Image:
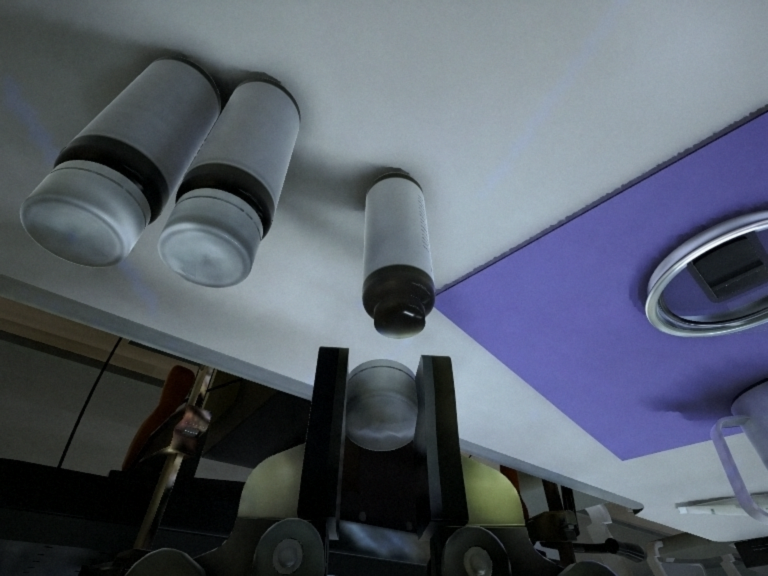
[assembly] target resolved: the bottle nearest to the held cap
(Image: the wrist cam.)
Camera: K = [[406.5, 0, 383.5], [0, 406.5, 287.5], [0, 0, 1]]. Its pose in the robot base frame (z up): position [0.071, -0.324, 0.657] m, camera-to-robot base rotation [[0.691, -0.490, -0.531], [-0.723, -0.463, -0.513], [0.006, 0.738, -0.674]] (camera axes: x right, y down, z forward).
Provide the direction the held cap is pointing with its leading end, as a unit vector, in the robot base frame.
[-0.26, -0.24, -0.93]
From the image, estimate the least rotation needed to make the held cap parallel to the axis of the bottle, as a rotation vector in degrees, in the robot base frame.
[14, -15, 0]
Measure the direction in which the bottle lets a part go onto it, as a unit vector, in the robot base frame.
[0.00, 0.00, -1.00]
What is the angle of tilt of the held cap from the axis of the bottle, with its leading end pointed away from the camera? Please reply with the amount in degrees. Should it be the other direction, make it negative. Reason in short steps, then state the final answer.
If it were straight, the held cap would be seen about 61° from end-on
It's seen about 41° from end-on
Its back end leans 61 - 41 = 20° nearer to the camera, so its leading end points further from the camera
Answer: 20
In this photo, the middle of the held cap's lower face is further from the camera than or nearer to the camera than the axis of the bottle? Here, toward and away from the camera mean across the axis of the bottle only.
Further
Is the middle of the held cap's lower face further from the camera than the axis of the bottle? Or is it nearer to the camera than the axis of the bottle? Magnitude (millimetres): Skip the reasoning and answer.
Further, 4.8 mm
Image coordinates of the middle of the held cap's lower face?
(381, 388)
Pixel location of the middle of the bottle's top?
(399, 323)
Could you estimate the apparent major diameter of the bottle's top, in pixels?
52 px
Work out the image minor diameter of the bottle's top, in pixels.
31 px
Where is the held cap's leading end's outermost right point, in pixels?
(418, 387)
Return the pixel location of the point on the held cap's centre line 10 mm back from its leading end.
(381, 413)
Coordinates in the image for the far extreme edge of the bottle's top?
(399, 339)
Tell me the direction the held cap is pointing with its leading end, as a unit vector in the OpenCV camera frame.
[-0.01, -0.45, 0.89]
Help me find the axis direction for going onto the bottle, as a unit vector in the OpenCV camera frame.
[-0.01, -0.74, 0.67]
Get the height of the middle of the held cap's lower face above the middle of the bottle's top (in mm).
19.4 mm
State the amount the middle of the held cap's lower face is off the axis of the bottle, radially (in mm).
7.6 mm
